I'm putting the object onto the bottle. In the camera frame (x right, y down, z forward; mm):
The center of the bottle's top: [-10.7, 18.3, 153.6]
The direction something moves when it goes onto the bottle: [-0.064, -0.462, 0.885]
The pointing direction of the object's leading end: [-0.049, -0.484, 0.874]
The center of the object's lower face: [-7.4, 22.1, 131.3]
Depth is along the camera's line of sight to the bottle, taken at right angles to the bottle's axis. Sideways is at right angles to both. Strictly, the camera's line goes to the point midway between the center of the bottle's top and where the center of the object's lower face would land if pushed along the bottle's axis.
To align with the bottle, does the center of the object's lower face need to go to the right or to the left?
Left
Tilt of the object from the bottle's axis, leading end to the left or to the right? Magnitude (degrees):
Right, 1°
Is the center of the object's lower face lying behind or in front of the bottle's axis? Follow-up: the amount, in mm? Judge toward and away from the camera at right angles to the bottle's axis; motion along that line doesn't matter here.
In front, 6.9 mm
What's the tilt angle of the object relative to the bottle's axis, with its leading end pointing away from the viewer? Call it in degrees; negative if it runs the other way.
-1
